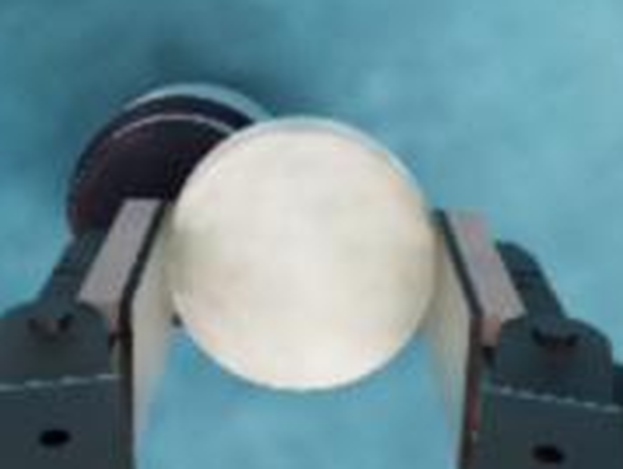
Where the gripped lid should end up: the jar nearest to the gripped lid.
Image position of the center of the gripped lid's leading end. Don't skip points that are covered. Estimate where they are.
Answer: (300, 241)
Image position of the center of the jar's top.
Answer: (174, 226)
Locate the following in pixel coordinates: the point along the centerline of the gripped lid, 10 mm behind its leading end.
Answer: (300, 263)
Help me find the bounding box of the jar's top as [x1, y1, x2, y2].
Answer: [69, 122, 279, 328]
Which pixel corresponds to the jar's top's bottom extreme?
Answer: (175, 330)
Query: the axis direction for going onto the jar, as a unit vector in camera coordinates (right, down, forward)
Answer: [0.03, -0.11, 0.99]
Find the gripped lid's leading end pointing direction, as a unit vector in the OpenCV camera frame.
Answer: [0.03, -0.19, 0.98]
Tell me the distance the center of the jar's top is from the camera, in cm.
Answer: 16.9 cm
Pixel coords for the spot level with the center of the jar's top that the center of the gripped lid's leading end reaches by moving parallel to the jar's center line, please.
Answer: (301, 232)
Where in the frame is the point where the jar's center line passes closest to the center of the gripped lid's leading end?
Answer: (169, 234)
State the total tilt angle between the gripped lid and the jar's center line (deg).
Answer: 4.5°
